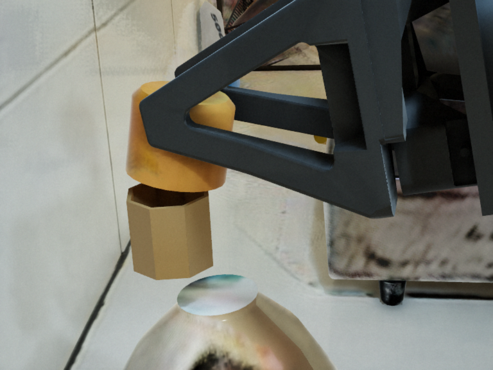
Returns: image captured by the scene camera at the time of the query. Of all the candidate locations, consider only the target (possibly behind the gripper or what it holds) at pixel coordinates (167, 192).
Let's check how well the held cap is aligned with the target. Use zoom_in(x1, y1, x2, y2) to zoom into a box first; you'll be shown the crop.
zoom_in(110, 110, 270, 270)
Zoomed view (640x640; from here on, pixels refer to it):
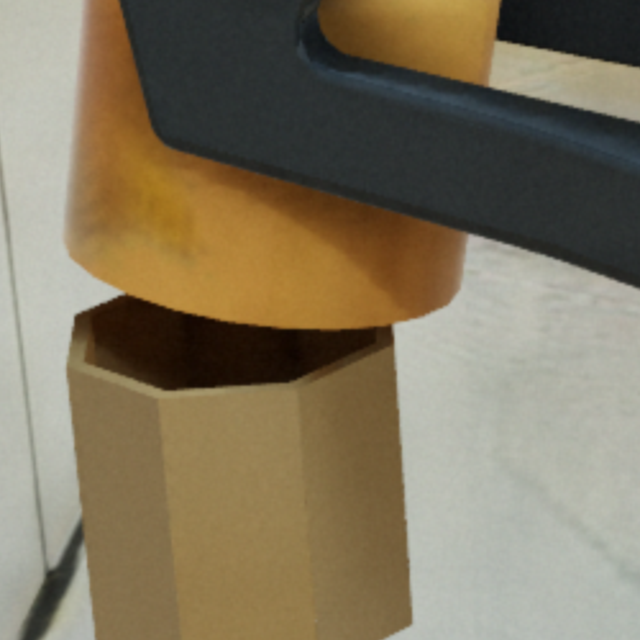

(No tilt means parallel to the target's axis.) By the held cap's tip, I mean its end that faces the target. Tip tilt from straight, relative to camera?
2° toward the camera.

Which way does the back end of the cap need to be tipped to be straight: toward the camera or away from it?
The back end needs to be tipped toward the camera.

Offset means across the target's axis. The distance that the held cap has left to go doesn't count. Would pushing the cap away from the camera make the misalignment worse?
Yes

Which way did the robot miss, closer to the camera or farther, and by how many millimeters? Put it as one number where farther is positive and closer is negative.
+7 mm
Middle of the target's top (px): (231, 329)
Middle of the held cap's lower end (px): (263, 256)
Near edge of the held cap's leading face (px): (271, 328)
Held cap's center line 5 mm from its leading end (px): (270, 200)
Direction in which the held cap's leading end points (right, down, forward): [-0.15, 0.93, 0.33]
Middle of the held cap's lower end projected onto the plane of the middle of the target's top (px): (266, 294)
